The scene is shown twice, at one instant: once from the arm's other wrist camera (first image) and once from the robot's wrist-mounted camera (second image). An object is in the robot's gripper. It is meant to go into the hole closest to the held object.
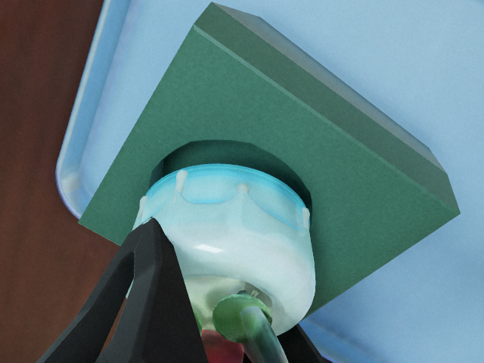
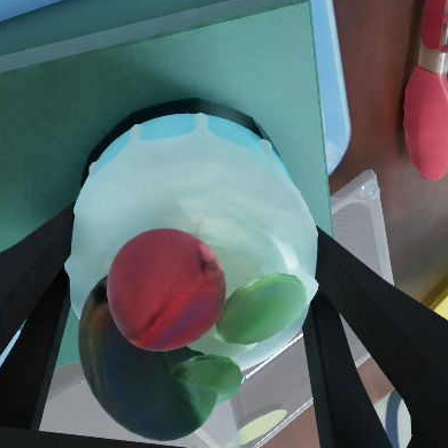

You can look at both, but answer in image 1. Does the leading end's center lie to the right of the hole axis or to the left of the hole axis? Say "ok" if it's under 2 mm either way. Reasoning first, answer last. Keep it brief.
Leading end at [225, 224], hole at [228, 210]
Gap along the axis ≈ 8.8 mm
Pushed straight in, it lands at [229, 209]
Its miss has a component of 0.5 px to the right
Scale that way ≈ 2.43 px/mm
Offset = 0.5 / 2.43 = 0.2 mm
So: ok

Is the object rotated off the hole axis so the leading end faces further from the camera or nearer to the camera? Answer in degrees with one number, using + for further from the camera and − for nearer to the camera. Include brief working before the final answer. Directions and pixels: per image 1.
Leading end at [225, 224]
50 mm back along its center line: [210, 348]
If it were straight, that would be at [192, 335]
The difference has a component of 9.6 px further from the camera
At about 1.75 px/mm, that's 9.6 / 1.75 = 5.5 mm
Its tail end leans asin(5.5 / 50) = 6° that way, so its leading end points nearer to the camera
So: -6

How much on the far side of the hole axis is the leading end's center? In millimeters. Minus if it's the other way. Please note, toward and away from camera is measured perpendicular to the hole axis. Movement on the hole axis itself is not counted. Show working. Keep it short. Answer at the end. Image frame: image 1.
Image 1: leading end at [225, 224], hole at [228, 210]
Image 2: leading end at [188, 212], hole at [183, 197]
Let g be the gap along the axis, d the offset away from image 1's camera, and s the offset to the right in image 1
s ≈ 0.2 mm
In image 1 it looks 5.7 mm out along the axis: 0.68 g + 0.73 d = 5.7
In image 2 it looks 5.0 mm out along the axis: 0.52 g - 0.82 d + 0.22 s = 5.0
Solving: g = 8.8 mm, d = -0.4 mm
So: -0.4

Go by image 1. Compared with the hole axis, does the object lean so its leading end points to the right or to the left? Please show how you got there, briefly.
Leading end at [225, 224]
50 mm back along its center line: [210, 348]
If it were straight, that would be at [192, 335]
The difference has a component of 21.5 px to the right
At about 3.22 px/mm, that's 21.5 / 3.22 = 6.7 mm
Its tail end leans asin(6.7 / 50) = 8° that way, so its leading end points to the left
So: Left
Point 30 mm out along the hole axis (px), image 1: [212, 265]
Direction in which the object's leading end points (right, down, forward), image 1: [0.06, -0.71, 0.70]
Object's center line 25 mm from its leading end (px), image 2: [189, 261]
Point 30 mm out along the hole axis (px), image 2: [202, 252]
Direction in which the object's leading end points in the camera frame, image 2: [0.06, -0.33, 0.94]
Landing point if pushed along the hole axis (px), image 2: [183, 198]
